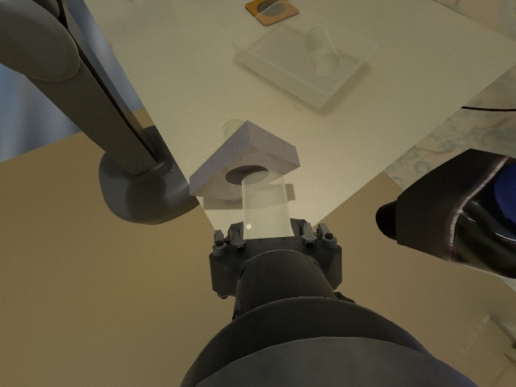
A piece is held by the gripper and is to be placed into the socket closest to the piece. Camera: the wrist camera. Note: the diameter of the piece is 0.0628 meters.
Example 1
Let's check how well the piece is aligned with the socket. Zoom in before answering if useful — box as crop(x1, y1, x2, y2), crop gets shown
crop(210, 120, 350, 260)
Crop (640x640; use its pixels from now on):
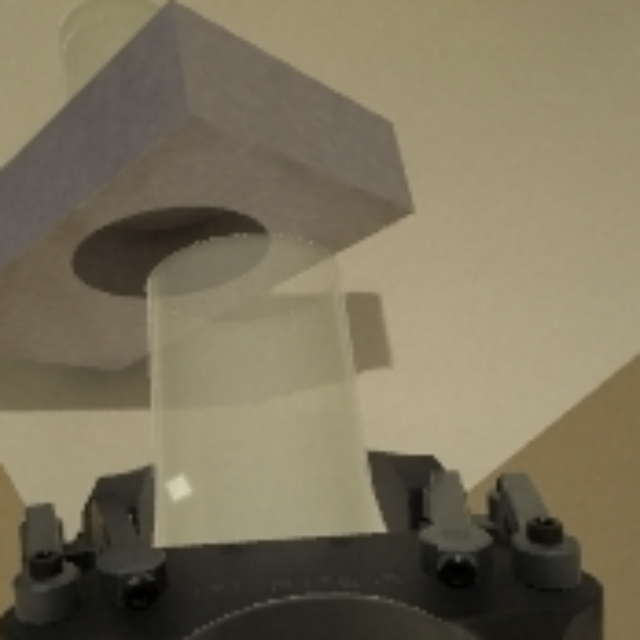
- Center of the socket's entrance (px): [172, 257]
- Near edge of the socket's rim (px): [160, 208]
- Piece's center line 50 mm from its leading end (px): [257, 433]
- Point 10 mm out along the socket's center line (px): [176, 284]
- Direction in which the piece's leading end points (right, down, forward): [-0.07, -0.92, 0.39]
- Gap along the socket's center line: 15 mm
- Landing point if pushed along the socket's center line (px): [236, 243]
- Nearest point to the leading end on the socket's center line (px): [177, 297]
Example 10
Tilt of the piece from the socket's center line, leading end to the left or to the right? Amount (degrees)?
Right, 4°
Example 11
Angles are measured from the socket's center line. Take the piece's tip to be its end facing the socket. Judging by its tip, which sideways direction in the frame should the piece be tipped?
Left
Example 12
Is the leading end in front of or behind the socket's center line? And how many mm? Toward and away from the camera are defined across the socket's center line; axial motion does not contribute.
Hard to tell from this view: probably between 13 mm in front and 1 mm in front. A closer look or another angle would help.
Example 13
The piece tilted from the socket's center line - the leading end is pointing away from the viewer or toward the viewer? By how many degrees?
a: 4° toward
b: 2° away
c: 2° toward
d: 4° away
d
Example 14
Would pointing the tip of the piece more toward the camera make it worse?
No
